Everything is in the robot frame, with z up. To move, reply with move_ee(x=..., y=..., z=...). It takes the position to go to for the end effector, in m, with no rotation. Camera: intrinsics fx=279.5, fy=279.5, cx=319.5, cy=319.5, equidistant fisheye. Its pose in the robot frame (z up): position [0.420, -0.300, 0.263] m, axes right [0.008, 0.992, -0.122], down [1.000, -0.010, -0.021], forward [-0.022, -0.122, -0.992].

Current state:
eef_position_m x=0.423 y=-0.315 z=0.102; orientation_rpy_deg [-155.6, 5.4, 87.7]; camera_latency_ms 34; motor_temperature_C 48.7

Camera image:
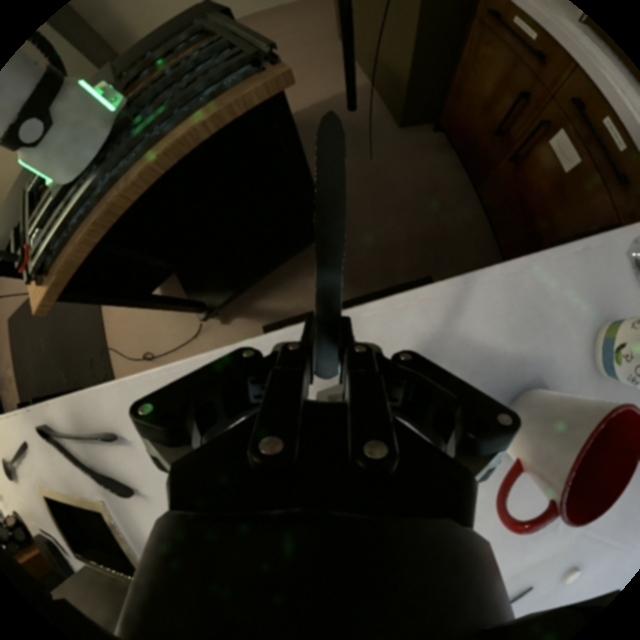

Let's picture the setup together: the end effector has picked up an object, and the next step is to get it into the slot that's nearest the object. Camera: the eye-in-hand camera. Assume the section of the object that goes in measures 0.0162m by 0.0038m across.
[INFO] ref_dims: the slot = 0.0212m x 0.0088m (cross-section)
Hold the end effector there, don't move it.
move_ee(x=0.423, y=-0.315, z=0.102)
